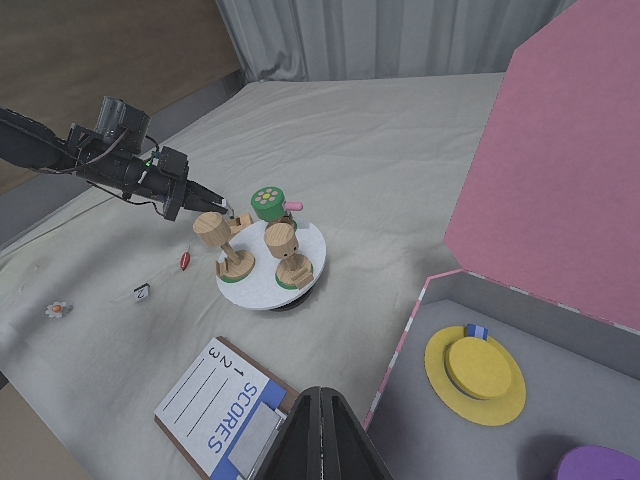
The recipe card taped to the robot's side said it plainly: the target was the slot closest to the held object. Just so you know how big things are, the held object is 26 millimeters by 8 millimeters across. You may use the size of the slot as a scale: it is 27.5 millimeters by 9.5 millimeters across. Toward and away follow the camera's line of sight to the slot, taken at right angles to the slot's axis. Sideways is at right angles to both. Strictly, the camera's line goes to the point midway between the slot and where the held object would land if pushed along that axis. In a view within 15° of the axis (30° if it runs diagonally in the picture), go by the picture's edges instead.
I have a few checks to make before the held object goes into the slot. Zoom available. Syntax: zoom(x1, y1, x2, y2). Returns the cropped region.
zoom(190, 170, 290, 270)
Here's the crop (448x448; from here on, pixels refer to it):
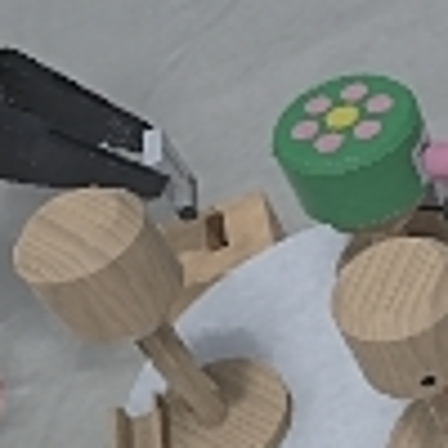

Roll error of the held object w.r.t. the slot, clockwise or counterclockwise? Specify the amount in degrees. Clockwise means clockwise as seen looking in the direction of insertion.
Can't tell exactly from this view: somewhere between 14 degrees clockwise and 17 degrees counterclockwise. A closer look or another angle would help.

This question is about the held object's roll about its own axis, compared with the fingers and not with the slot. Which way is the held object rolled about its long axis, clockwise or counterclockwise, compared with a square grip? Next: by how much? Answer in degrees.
Can't tell exactly from this view: somewhere between 25 degrees clockwise and 7 degrees counterclockwise. A closer look or another angle would help.

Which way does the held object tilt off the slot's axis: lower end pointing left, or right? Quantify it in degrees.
Right, 3 degrees

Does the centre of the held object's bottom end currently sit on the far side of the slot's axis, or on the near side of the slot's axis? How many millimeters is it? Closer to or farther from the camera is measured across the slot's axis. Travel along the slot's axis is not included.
Unclear from this view: somewhere between 5 mm to the near side and 10 mm to the far side. I'd look again from closer, or from another side.
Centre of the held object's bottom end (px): (191,203)
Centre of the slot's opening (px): (215,231)
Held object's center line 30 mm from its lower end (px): (158,154)
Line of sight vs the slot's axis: 53 degrees
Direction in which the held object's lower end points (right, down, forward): [0.21, 0.63, 0.75]

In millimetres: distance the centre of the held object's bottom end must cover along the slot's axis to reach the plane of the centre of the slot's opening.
Hard to tell at this size: about 13 to 67 mm. A closer look would help.
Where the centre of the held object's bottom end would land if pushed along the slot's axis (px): (211,237)
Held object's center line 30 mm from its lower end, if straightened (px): (161,154)
